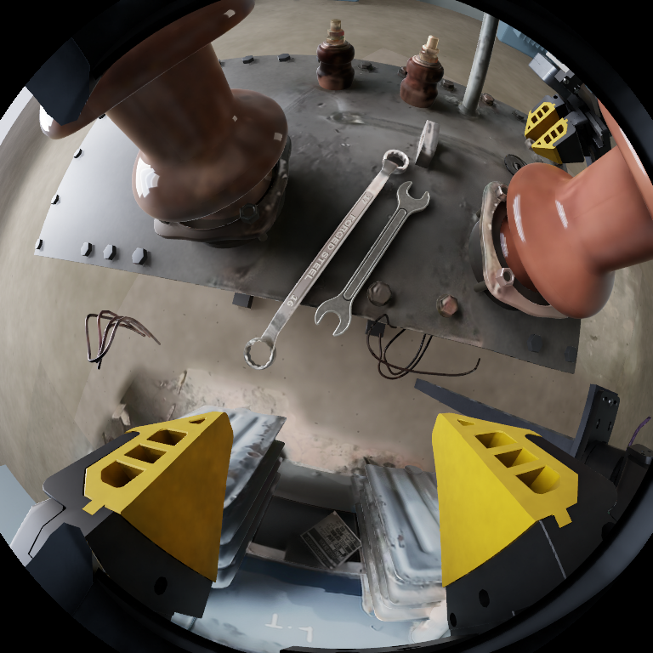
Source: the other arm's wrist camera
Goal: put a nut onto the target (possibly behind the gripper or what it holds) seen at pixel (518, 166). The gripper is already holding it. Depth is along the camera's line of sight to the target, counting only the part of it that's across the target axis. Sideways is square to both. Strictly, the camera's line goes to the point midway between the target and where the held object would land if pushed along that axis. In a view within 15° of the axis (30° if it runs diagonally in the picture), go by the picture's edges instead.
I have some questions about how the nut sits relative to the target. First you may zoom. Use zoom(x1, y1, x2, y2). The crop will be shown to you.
zoom(460, 100, 560, 200)
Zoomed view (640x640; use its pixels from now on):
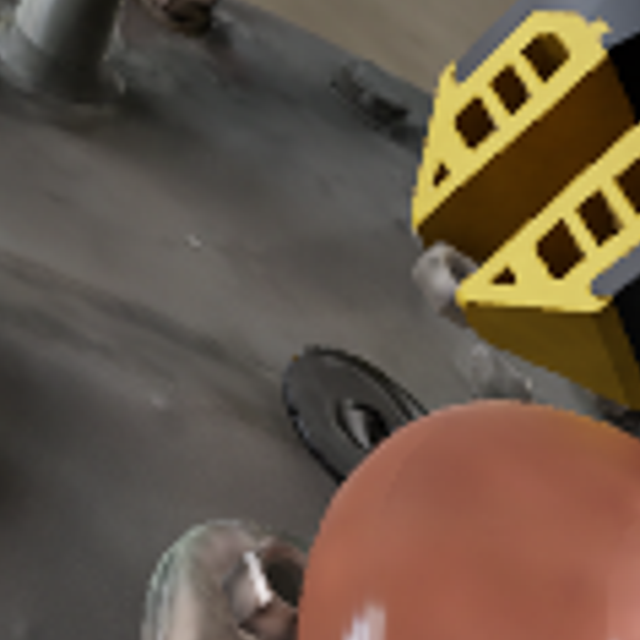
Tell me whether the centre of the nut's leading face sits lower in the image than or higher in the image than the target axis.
Higher
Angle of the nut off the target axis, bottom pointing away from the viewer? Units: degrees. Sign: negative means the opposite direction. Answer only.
-3
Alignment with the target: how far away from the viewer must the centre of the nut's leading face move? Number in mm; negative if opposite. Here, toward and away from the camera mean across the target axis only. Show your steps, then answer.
Bottom at (442, 294), target at (372, 428)
Gap along the axis ≈ 31.2 mm
Pushed straight on, it lands at (366, 374)
Its miss has a component of 33.8 px away from the viewer
Scale that way ≈ 2.37 px/mm
Offset = 33.8 / 2.37 = 14.3 mm
Final answer: -14.3
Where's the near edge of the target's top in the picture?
(333, 469)
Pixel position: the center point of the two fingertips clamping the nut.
(441, 275)
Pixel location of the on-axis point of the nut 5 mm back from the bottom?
(457, 281)
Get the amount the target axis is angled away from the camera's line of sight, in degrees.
55°
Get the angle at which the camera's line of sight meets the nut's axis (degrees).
63°
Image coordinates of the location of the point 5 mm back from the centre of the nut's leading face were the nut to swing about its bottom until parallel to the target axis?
(455, 280)
